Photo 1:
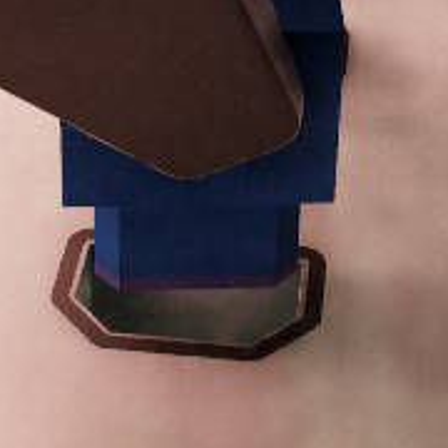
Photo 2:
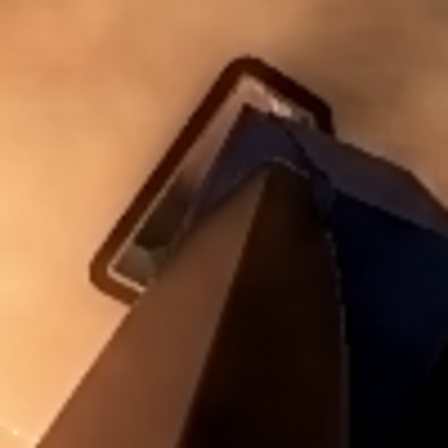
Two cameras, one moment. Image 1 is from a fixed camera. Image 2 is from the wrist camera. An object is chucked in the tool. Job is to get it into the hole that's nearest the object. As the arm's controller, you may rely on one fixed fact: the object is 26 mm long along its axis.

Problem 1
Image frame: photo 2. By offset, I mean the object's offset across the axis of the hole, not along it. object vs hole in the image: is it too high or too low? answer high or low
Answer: high
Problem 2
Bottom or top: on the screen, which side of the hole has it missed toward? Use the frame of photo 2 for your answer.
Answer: top
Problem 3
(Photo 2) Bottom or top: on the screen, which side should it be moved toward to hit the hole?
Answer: bottom
